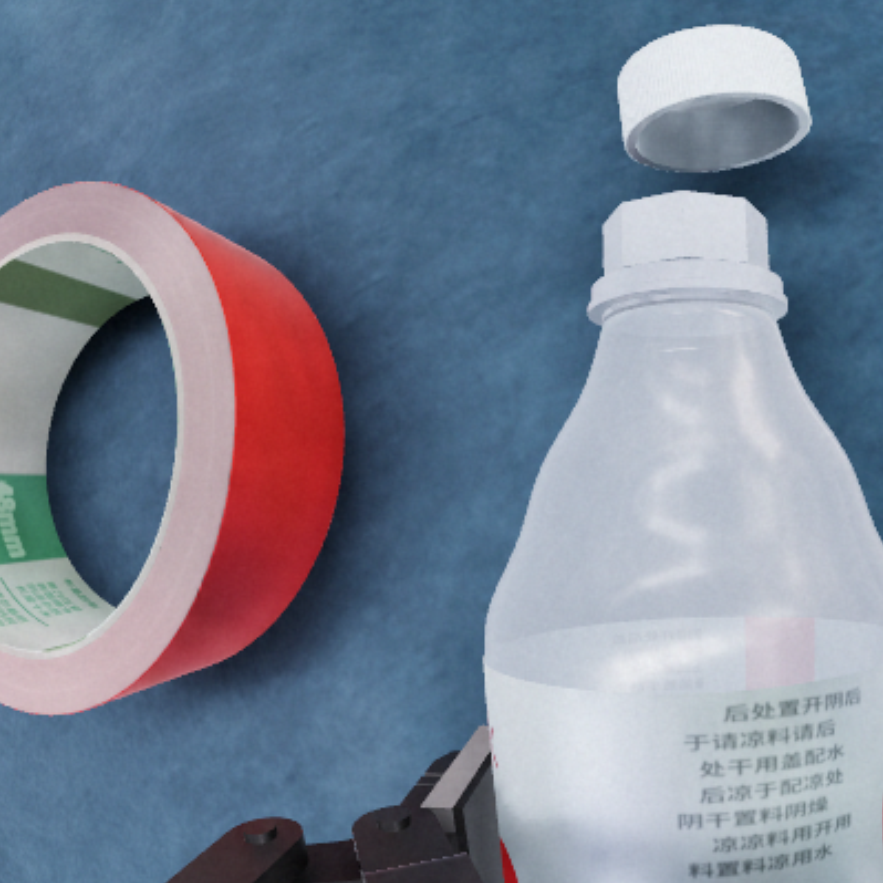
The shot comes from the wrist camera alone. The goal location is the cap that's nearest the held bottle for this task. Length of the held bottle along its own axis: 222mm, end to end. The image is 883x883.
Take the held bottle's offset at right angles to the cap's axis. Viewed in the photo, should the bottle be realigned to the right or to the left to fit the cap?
Right
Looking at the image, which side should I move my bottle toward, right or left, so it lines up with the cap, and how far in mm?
Right, 7.7 mm
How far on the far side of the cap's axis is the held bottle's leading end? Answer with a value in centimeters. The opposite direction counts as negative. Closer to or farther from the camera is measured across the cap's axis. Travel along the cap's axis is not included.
-0.16
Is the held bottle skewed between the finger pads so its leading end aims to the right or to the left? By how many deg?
0°
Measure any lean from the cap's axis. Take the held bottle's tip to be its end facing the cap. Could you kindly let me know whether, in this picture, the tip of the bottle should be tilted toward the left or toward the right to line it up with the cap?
The tip should be tilted toward the left.
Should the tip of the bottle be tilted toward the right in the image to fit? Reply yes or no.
no
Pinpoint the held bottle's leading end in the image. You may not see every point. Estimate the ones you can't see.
[684, 220]
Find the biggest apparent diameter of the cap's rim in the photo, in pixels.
164
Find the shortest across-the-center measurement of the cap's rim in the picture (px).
67
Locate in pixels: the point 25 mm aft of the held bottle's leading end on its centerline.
[689, 367]
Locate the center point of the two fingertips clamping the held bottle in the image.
[705, 774]
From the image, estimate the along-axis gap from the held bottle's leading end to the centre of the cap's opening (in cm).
1.54
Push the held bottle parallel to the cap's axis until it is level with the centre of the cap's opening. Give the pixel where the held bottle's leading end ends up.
[672, 138]
